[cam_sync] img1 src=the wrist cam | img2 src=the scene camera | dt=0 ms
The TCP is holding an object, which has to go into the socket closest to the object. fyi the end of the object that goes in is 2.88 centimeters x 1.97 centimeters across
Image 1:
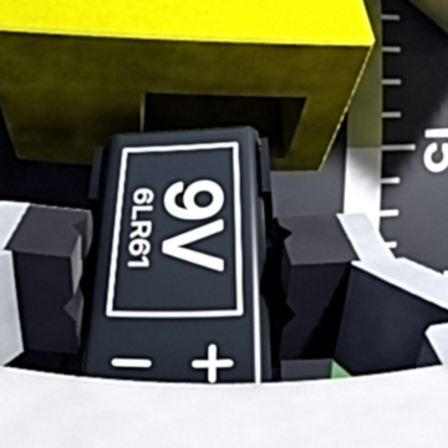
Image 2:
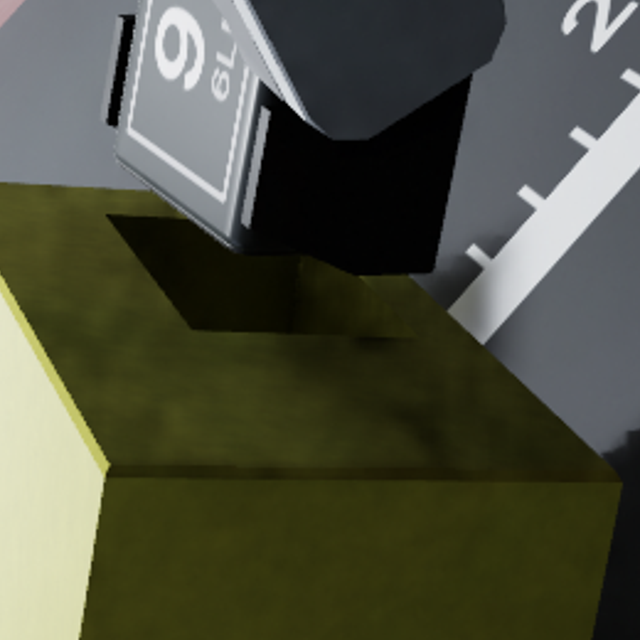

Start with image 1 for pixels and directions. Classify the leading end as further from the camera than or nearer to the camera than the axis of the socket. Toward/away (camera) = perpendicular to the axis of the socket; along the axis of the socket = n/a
nearer

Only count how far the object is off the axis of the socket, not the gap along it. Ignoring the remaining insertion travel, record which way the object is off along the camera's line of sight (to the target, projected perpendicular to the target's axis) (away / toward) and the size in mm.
Toward, 3.1 mm

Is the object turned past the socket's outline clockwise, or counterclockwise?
counterclockwise

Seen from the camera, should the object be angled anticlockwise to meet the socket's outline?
No

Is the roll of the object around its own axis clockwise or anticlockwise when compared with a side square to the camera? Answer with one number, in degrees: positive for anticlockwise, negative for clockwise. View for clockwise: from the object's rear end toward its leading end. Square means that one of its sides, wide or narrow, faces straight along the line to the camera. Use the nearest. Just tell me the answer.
9
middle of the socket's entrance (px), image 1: x=219, y=128
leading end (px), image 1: x=189, y=152
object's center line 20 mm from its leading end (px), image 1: x=186, y=252
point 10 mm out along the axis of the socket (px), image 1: x=220, y=172
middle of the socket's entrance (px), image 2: x=255, y=273
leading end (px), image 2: x=260, y=218
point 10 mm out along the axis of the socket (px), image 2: x=272, y=170
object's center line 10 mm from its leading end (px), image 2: x=280, y=112
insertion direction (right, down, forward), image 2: [-0.16, 0.97, 0.16]
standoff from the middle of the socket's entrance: 7.2 mm
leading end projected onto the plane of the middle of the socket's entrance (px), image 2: x=248, y=295
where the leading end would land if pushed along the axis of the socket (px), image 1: x=189, y=120

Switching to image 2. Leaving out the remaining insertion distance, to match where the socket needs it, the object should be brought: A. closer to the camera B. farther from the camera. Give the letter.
B
